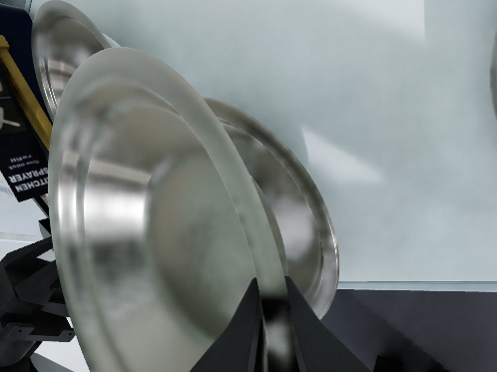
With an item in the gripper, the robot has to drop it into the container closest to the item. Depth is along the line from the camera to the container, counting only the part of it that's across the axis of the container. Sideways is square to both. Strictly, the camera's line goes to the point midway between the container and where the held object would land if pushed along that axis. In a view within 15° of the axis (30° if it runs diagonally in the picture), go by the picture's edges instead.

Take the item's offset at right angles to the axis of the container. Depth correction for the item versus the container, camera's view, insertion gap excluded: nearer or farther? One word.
farther
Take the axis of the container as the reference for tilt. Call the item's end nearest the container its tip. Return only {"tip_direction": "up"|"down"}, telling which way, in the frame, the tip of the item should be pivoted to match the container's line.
{"tip_direction": "up"}
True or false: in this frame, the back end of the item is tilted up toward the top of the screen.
True
